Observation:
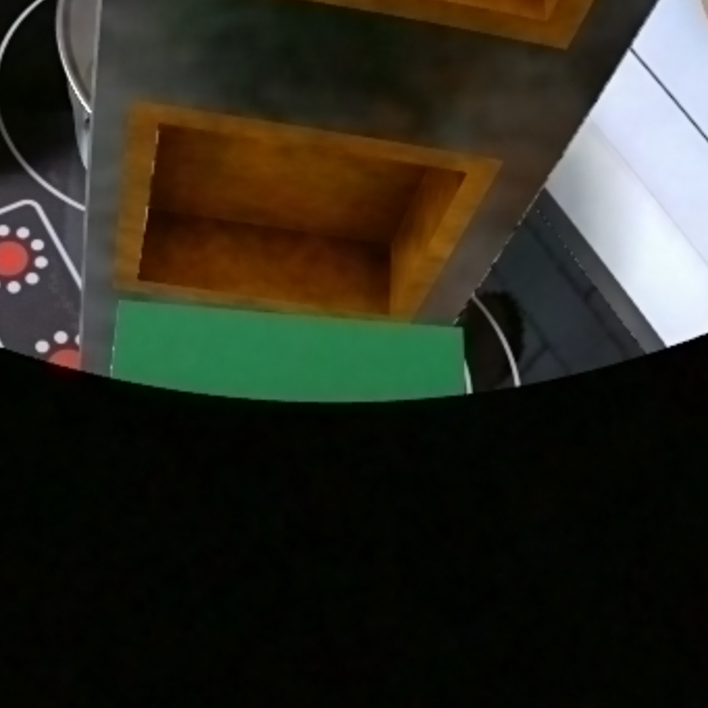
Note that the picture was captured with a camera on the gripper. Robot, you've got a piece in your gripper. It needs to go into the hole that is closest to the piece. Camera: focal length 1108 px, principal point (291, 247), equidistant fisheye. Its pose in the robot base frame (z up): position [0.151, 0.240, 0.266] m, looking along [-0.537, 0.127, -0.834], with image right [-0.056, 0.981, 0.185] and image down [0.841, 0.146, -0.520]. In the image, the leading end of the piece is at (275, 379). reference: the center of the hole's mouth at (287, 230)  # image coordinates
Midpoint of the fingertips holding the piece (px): (270, 423)
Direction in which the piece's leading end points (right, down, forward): [0.03, -0.87, 0.49]
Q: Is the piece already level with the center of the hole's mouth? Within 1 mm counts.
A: No
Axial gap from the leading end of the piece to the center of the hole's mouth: 25 mm
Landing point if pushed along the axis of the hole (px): (287, 210)
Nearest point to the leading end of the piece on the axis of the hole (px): (276, 395)
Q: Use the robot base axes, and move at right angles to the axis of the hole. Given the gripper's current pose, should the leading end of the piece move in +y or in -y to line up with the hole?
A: +y
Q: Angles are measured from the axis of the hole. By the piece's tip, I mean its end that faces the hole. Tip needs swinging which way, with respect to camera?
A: Away from the camera.
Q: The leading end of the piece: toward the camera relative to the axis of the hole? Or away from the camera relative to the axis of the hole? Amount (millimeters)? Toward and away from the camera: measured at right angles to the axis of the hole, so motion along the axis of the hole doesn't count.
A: Toward, 5 mm
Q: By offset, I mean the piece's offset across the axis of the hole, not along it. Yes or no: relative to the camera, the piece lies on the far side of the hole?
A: No
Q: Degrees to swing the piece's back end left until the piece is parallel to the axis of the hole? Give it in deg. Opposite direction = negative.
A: 1
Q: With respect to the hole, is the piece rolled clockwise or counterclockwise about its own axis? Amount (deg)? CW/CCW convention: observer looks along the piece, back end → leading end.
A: Counterclockwise, 4°
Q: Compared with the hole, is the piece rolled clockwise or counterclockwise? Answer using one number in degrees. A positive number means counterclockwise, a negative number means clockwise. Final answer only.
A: 4
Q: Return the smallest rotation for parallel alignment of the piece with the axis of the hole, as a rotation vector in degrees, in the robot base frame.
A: [0, -3, -2]
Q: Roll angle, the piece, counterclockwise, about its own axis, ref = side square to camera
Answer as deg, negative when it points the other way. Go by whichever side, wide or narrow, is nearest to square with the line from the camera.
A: -5
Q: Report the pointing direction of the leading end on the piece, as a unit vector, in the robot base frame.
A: [-1.00, -0.03, 0.05]
